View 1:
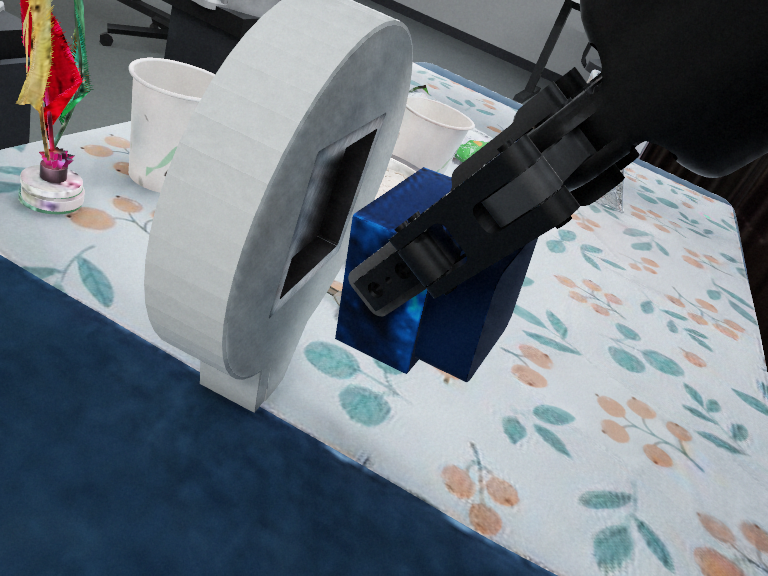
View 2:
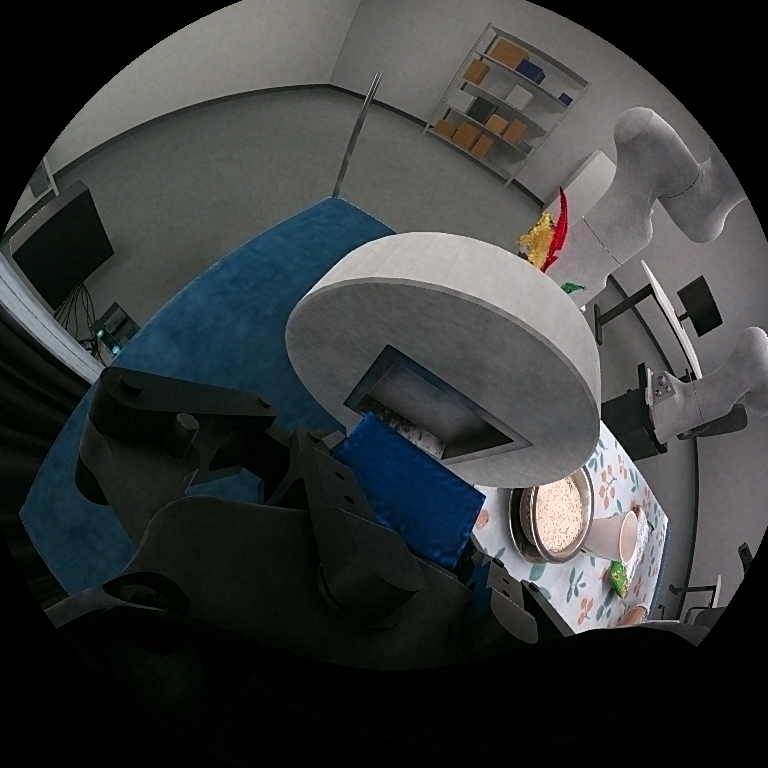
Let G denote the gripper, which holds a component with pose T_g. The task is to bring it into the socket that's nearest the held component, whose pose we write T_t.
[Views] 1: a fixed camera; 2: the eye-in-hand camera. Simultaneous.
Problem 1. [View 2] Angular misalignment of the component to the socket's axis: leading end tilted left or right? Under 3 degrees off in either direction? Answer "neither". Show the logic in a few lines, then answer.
Leading end at (402, 474)
20 mm back along its center line: (381, 507)
If it were straight, that would be at (385, 510)
The difference has a component of 4.4 px left
At about 2.08 px/mm, that's 4.4 / 2.08 = 2.1 mm
Its rear end leans asin(2.1 / 20) = 6° that way, so its leading end points right
Answer: Right

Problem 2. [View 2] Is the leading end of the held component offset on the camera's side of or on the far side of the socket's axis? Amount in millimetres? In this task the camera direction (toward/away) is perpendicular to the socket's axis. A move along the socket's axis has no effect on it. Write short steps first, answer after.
View 2: leading end at (402, 474), socket at (425, 423)
View 1: leading end at (380, 251), socket at (330, 210)
Let g be the gap along the axis, d the offset away from view 2's camera, and s the offset to the right in view 2
s ≈ 0.3 mm
In view 2 it looks 28.7 mm out along the axis: 0.91 g + 0.42 d = 28.7
In view 1 it looks 6.6 mm across the axis (down is positive): 0.69 d - 0.73 s = 6.6
Solving: g = 27.0 mm, d = 9.9 mm
Answer: 9.9 mm to the far side

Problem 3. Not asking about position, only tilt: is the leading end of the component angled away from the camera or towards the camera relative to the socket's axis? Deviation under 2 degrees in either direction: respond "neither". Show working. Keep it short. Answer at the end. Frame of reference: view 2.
If it were straight, the component would be seen about 77° from end-on
It's seen about 66° from end-on
Its rear end leans 77 - 66 = 11° towards the camera, so its leading end points away from the camera
Answer: Away

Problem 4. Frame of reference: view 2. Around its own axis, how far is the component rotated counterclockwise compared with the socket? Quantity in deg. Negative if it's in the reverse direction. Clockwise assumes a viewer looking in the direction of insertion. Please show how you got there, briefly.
Across its leading end, its midline runs from (351, 437) to (450, 508)
Matched to the socket, that would run from (353, 435) to (446, 508)
So it's rolled about 6° counterclockwise
Answer: +6
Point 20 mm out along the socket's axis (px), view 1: (370, 230)
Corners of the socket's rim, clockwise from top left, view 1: (320, 163), (377, 128), (337, 245), (279, 300)
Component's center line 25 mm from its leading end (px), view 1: (429, 272)
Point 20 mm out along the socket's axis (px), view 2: (409, 457)
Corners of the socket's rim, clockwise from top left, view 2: (396, 360), (515, 441), (441, 459), (354, 406)
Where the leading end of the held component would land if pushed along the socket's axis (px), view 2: (422, 430)
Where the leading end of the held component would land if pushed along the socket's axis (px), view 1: (327, 225)

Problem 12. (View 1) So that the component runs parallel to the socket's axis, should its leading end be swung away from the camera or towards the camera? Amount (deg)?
12 degrees towards
